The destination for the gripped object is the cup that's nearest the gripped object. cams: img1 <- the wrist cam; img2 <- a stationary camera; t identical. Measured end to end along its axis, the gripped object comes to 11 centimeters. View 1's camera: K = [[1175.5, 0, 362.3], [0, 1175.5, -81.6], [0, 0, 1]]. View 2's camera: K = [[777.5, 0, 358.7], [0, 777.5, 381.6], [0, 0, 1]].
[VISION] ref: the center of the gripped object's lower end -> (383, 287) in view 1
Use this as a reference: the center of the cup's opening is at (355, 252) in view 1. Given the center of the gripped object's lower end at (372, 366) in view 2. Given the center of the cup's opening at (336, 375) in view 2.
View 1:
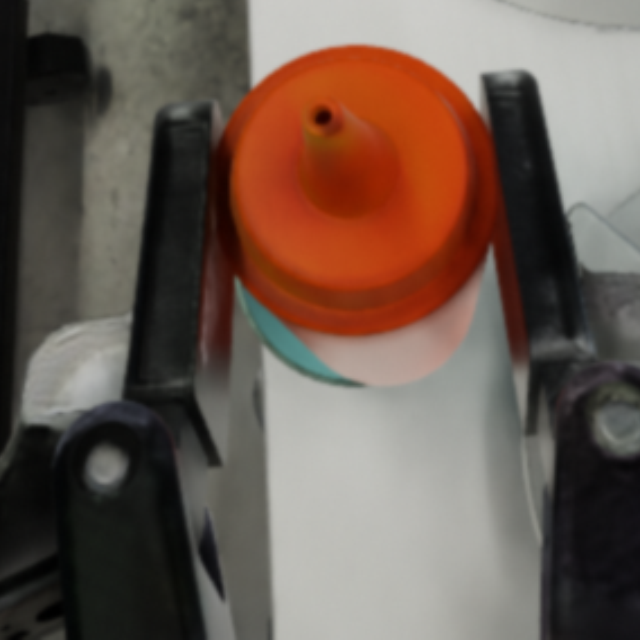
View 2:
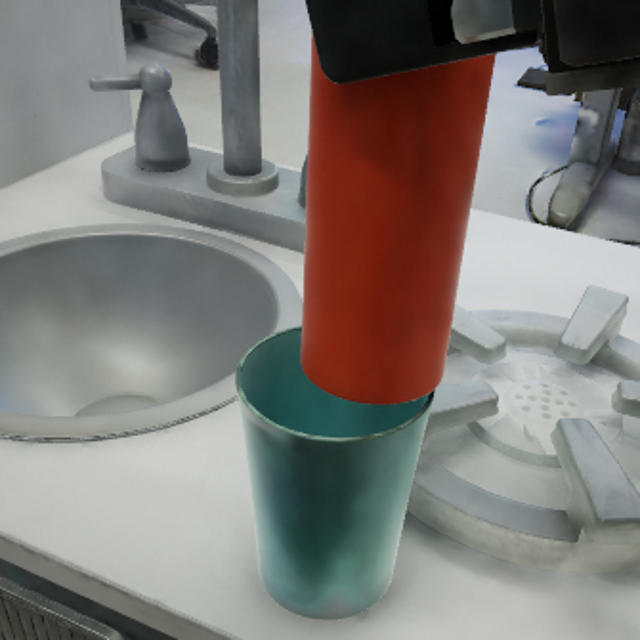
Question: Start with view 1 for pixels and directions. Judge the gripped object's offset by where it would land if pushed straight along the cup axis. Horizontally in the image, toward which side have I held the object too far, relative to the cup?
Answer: The right.

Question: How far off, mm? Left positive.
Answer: -5.5 mm

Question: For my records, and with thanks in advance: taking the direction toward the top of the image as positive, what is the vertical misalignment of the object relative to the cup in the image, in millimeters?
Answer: -6.7 mm

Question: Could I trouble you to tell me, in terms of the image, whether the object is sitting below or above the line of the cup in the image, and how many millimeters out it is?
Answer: Below, 6.7 mm

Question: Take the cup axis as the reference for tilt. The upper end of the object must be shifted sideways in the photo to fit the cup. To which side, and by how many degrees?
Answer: Left, 3.7°

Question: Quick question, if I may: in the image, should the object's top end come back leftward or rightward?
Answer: It should come back 3.7° leftward.

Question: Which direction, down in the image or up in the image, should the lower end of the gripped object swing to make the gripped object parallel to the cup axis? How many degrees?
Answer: 1.3 degrees up

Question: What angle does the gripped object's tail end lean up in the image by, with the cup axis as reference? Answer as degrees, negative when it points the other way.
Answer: 1.3
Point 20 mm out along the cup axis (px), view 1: (340, 234)
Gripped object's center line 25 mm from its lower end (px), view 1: (377, 264)
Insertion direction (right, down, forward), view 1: [0.12, 0.41, 0.90]
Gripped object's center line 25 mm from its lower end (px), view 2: (381, 269)
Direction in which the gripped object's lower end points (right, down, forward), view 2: [-0.07, 0.84, 0.53]
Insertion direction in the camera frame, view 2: [-0.06, 0.80, 0.59]
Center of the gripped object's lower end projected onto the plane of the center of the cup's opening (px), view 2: (371, 373)
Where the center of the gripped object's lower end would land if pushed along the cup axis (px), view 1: (384, 288)
